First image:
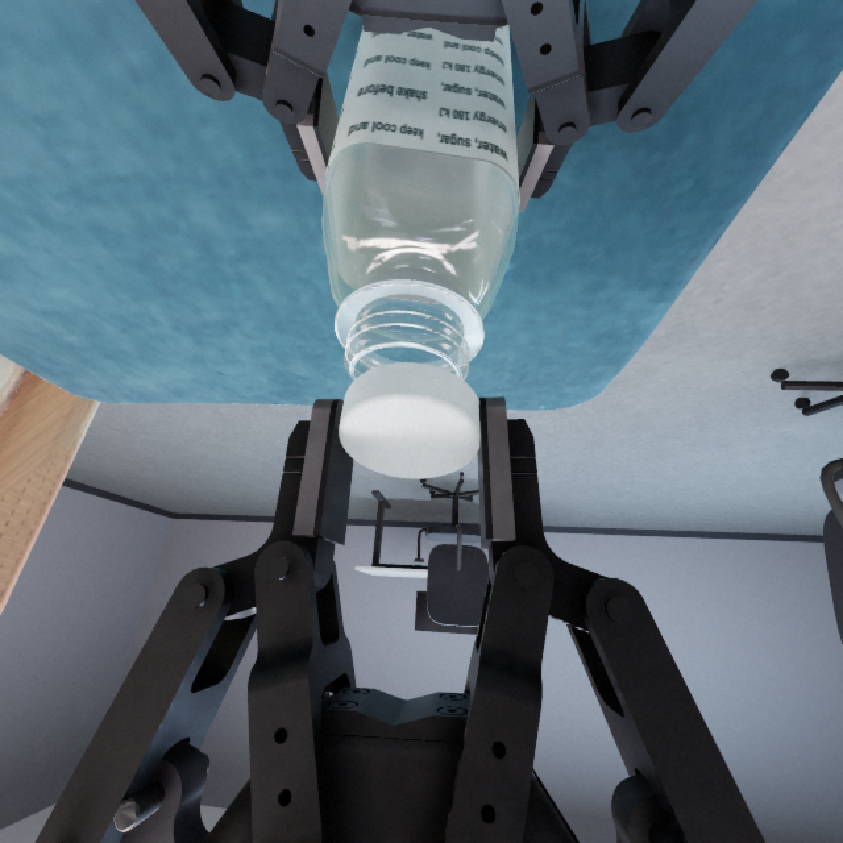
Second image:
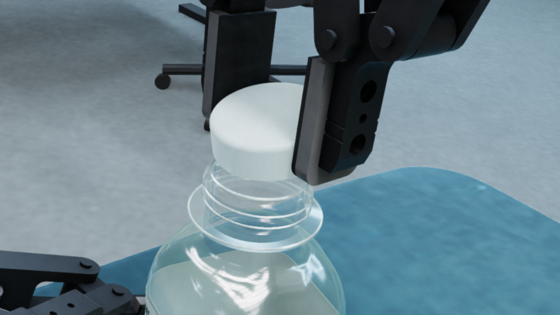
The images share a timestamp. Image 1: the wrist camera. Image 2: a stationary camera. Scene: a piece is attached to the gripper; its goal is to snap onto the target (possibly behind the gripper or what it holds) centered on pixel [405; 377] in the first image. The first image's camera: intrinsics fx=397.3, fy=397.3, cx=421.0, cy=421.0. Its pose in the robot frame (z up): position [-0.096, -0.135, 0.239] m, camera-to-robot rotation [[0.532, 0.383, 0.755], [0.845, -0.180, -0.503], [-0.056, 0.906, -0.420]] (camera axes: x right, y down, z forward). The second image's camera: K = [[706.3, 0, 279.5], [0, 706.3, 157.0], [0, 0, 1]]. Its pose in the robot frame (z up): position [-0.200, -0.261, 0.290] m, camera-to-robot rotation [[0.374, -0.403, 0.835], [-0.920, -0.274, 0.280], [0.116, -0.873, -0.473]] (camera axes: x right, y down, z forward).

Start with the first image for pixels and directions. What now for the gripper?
Swing the piece's rear end 13 degrees away from the camera, pivoting on its leading end. Move the piece 0.0026 m left and 0.0058 m towards the camera. Then slide it straight on.
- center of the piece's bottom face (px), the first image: [412, 411]
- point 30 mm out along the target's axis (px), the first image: [396, 479]
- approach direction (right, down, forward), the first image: [0.06, -0.91, 0.42]
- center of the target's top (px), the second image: [260, 171]
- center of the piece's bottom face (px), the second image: [274, 143]
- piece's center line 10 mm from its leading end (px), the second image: [271, 117]
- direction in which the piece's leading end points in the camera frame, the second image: [0.07, 0.81, 0.59]
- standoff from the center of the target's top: 0.0078 m
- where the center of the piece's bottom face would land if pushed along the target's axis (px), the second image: [271, 164]
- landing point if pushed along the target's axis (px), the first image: [413, 388]
